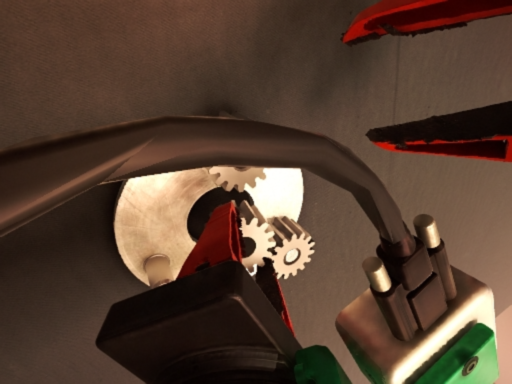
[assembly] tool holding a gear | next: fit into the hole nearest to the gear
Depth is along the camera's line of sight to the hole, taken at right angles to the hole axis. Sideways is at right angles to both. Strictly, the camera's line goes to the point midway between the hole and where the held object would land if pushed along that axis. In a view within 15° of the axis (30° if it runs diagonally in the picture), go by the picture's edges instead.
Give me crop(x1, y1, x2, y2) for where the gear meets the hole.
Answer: crop(140, 160, 280, 300)
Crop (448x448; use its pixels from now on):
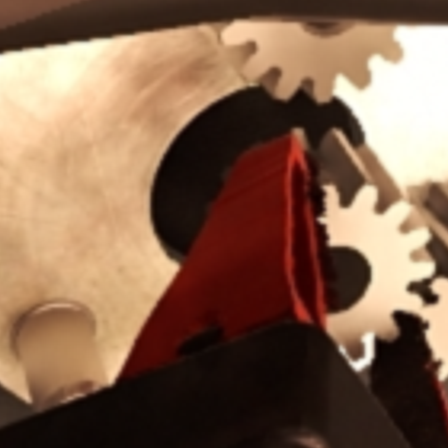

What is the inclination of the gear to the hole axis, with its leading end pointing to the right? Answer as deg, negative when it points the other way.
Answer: 6.3

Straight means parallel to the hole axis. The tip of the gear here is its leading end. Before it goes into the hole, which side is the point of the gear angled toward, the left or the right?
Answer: It's angled toward the right.

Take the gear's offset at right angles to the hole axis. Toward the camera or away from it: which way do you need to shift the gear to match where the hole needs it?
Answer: Toward

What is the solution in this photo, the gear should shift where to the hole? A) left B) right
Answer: A

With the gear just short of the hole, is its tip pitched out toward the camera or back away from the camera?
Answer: Back away from the camera

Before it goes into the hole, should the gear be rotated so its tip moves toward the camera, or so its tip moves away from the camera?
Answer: It should be rotated so its tip moves toward the camera.
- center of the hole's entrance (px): (264, 186)
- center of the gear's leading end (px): (302, 216)
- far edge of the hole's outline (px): (315, 254)
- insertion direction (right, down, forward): [-0.45, -0.43, 0.78]
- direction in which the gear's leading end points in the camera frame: [-0.29, -0.37, 0.88]
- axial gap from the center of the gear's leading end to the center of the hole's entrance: 0.95 cm
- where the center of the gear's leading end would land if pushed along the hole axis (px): (285, 194)
